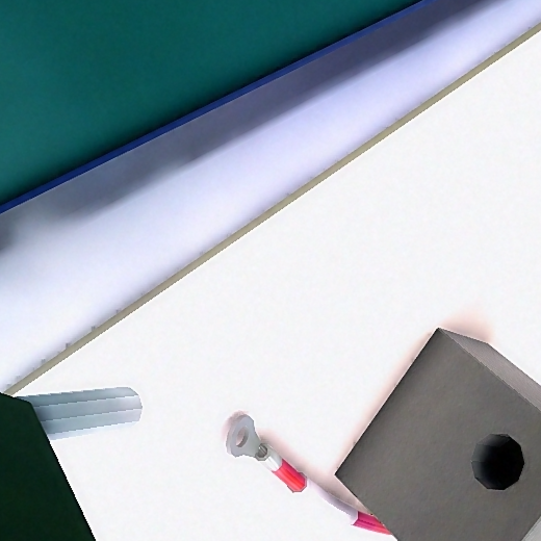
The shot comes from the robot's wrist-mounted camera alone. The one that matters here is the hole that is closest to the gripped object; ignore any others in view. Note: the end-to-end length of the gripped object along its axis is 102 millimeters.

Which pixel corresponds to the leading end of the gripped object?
(129, 406)
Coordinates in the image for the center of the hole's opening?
(497, 461)
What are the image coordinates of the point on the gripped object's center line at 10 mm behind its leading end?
(84, 412)
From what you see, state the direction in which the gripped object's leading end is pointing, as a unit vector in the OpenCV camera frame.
[0.50, 0.01, 0.87]
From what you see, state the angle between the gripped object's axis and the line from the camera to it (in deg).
33
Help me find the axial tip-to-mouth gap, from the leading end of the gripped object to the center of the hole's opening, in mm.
102
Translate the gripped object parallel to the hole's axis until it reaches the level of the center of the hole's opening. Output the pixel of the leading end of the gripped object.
(495, 461)
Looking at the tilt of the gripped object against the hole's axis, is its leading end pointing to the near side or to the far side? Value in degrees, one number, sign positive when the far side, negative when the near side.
14
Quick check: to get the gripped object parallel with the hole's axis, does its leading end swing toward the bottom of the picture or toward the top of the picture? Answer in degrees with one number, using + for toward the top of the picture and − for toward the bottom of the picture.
-9
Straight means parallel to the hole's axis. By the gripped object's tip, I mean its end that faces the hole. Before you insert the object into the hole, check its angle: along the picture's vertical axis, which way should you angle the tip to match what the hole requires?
Down
